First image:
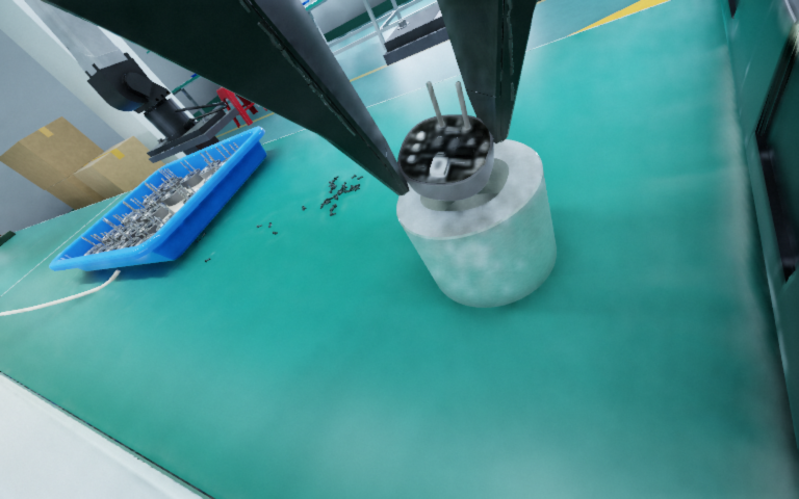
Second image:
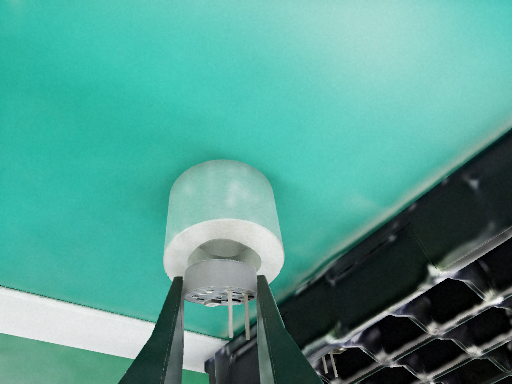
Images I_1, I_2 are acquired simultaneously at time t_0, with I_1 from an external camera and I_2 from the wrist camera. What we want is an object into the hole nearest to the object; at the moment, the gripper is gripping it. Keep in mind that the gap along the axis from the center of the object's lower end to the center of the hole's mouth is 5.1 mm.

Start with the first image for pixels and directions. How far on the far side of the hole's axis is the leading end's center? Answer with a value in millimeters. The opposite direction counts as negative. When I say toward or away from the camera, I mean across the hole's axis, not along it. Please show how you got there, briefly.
The first image: leading end at (450, 169), hole at (462, 183)
The second image: leading end at (220, 269), hole at (224, 263)
Let g be the gap along the axis, d the offset away from the first image's camera, and s the offset to the right in the first image
s ≈ -1.9 mm
In the first image it looks 5.5 mm out along the axis: 0.82 g + 0.57 d + 0.01 s = 5.5
In the second image it looks 2.2 mm out along the axis: 0.76 g - 0.64 d + 0.08 s = 2.2
Solving: g = 5.1 mm, d = 2.4 mm
Answer: 2.4

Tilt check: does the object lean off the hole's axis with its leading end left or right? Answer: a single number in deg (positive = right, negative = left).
-2

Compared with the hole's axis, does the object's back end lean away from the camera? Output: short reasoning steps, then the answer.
If it were straight, the object would be seen about 59° from end-on
It's seen about 37° from end-on
Its back end leans 59 - 37 = 22° toward the camera, so its leading end points away from the camera
Answer: No

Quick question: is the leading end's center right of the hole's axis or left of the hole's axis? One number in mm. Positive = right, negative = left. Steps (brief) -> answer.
Leading end at (450, 169), hole at (462, 183)
Gap along the axis ≈ 5.1 mm
Pushed straight in, it lands at (455, 181)
Its miss has a component of 6.0 px left
Scale that way ≈ 3.2 px/mm
Offset = 6.0 / 3.2 = 1.9 mm
Answer: -1.9
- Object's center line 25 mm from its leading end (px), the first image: (429, 110)
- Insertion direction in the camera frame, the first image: [0.42, 0.64, 0.64]
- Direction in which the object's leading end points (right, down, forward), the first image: [0.34, 0.36, 0.87]
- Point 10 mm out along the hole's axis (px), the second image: (225, 284)
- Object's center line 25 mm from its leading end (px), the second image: (222, 338)
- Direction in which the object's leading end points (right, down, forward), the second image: [-0.06, -0.88, 0.48]
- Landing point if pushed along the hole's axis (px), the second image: (220, 259)
